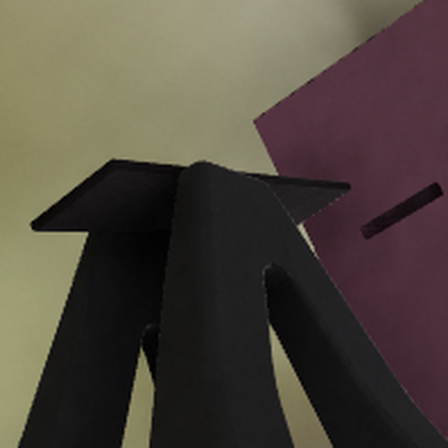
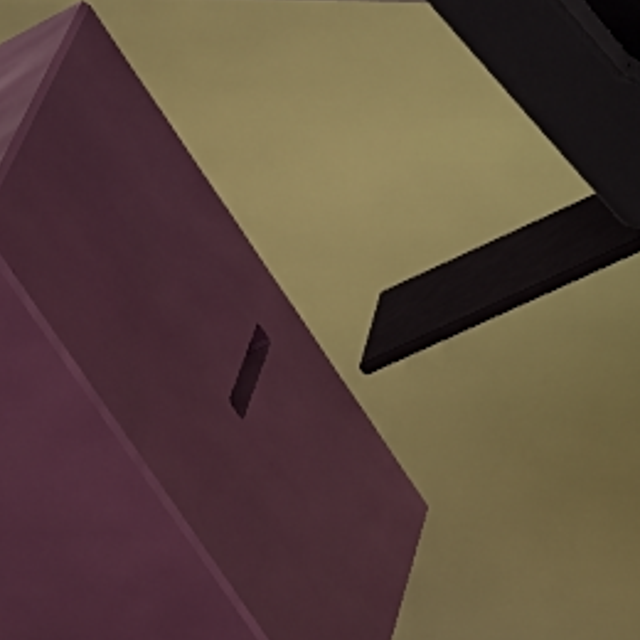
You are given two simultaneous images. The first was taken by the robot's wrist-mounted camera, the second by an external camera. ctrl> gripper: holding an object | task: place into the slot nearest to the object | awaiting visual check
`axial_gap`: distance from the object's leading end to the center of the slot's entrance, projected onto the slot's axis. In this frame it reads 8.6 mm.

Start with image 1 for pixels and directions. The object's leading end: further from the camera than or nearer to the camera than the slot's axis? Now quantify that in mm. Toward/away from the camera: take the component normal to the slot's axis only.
further, 11 mm
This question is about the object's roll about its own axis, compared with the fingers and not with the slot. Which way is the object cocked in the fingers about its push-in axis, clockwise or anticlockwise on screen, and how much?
anticlockwise, 6°
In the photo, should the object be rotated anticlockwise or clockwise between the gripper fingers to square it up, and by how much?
It should be rotated 6° clockwise between the fingers.
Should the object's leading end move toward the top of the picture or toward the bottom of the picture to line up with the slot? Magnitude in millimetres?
0 mm
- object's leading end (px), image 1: (316, 209)
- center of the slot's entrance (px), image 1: (400, 211)
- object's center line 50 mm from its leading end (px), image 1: (115, 198)
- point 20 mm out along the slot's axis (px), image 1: (344, 211)
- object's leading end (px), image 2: (371, 334)
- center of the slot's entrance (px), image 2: (250, 370)
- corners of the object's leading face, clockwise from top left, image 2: (378, 291), (385, 302), (364, 378), (356, 367)
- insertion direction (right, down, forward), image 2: [-0.83, 0.41, 0.37]
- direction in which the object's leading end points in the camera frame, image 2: [-0.85, 0.39, 0.36]
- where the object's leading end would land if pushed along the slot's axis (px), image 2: (298, 369)
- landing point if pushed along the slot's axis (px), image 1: (340, 209)
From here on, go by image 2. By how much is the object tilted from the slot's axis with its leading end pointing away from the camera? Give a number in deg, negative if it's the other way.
0
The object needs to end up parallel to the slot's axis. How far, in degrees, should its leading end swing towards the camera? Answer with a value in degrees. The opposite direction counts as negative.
0
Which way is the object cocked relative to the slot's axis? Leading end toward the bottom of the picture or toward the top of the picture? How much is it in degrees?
up, 1°
